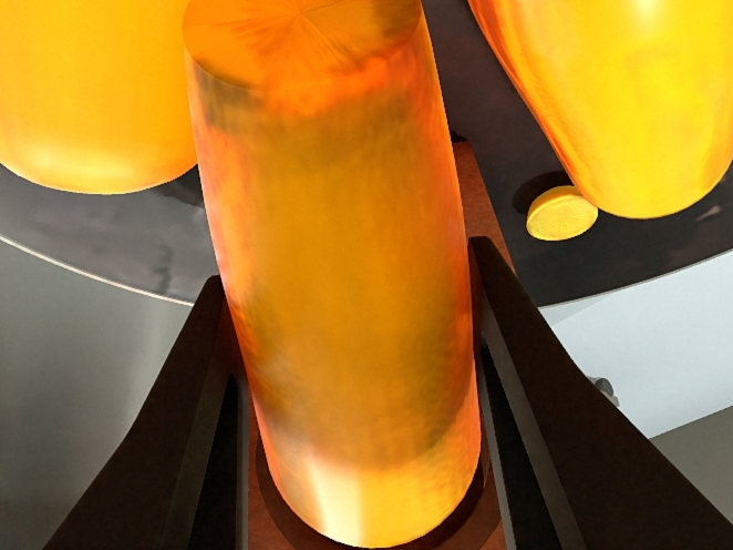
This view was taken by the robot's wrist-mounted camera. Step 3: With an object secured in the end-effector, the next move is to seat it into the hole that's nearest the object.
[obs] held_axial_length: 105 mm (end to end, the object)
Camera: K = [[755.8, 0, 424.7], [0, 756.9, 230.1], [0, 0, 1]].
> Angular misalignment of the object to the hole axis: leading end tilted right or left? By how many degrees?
right, 0.5°
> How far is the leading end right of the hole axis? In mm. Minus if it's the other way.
-2.4
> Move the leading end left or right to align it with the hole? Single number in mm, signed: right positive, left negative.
2.4
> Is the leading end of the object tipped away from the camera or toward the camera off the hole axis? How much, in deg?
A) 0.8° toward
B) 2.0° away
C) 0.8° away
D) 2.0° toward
D
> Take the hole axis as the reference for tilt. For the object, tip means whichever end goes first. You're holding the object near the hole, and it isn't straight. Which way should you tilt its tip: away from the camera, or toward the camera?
away
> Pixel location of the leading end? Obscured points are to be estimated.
(373, 435)
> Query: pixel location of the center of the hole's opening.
(386, 449)
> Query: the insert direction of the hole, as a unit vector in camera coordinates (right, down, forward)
[0.00, 0.60, 0.80]
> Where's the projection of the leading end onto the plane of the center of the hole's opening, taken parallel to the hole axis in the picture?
(375, 451)
